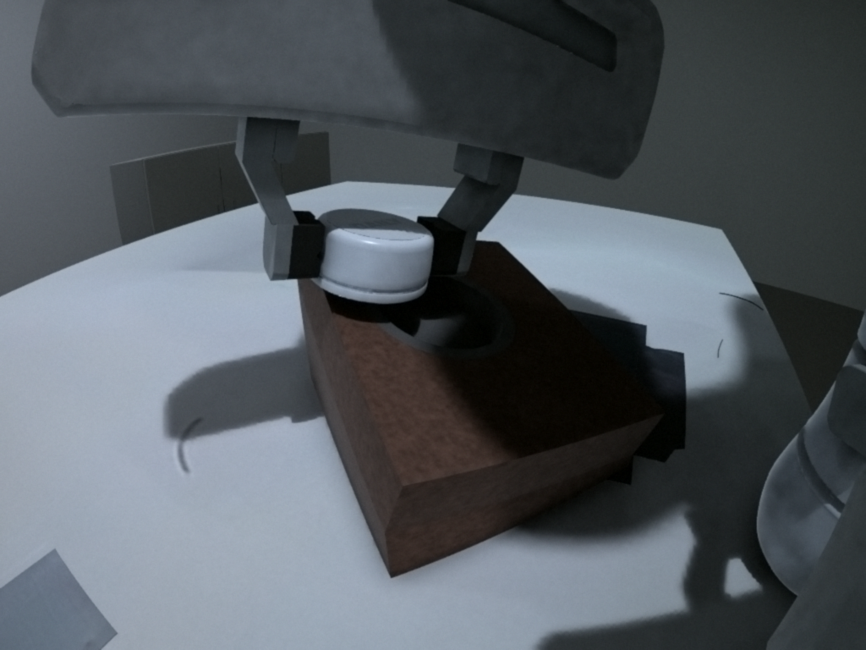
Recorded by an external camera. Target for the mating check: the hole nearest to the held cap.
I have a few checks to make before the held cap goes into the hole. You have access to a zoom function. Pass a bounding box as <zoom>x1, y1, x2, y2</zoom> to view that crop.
<zoom>70, 80, 570, 580</zoom>
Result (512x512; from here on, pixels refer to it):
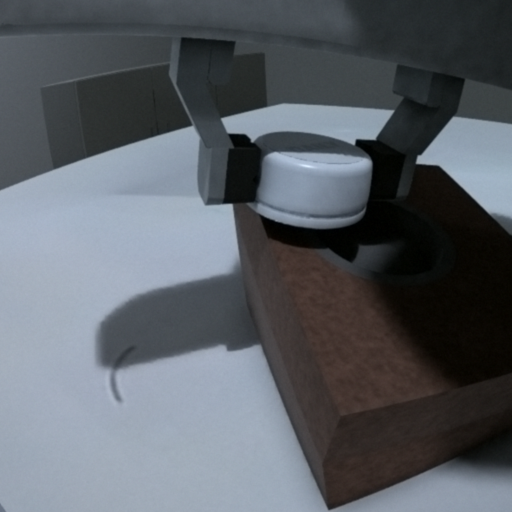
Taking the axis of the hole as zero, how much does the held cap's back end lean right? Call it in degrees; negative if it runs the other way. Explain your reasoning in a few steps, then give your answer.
Leading end at [304, 201]
10 mm back along its center line: [309, 172]
If it were straight, that would be at [309, 174]
The difference has a component of 1.5 px left
At about 3.14 px/mm, that's 1.5 / 3.14 = 0.5 mm
Its back end leans asin(0.5 / 10) = 3° that way, so its leading end points right
=> -3
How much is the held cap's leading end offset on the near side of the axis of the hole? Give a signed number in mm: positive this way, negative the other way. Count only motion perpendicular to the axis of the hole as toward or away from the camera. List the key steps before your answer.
Leading end at [304, 201], hole at [379, 231]
Gap along the axis ≈ 5.4 mm
Pushed straight in, it lands at [301, 215]
Its miss has a component of 4.2 px to the near side
Scale that way ≈ 1.55 px/mm
Offset = 4.2 / 1.55 = 2.7 mm
=> 2.7
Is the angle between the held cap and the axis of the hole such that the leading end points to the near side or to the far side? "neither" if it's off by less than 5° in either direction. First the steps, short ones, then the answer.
If it were straight, the held cap would be seen about 61° from end-on
It's seen about 68° from end-on
Its back end leans 68 - 61 = 7° to the far side, so its leading end points to the near side
=> near side
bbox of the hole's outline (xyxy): [312, 196, 443, 274]
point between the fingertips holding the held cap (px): [305, 199]
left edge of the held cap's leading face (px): [245, 189]
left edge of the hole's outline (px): [313, 214]
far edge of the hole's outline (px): [382, 200]
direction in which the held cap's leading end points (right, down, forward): [-0.21, 0.87, 0.45]
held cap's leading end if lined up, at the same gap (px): [383, 218]
